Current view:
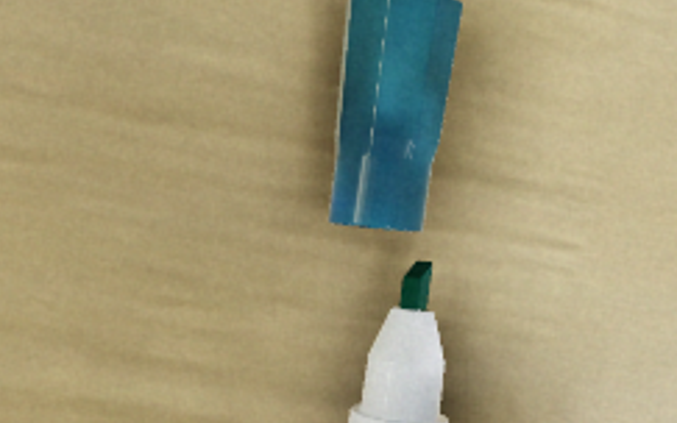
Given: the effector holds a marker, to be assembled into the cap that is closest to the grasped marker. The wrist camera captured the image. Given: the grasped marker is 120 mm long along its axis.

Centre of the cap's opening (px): (375, 228)
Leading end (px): (421, 260)
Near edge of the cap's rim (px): (373, 227)
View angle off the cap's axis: 89.4°
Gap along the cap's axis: 4 mm
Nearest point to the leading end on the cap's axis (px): (371, 255)
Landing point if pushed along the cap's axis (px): (425, 233)
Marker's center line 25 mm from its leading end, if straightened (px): (399, 416)

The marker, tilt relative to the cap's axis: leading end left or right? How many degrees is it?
Left, 0.6°

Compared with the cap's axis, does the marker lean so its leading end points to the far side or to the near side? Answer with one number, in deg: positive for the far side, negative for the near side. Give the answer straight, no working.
-1.1
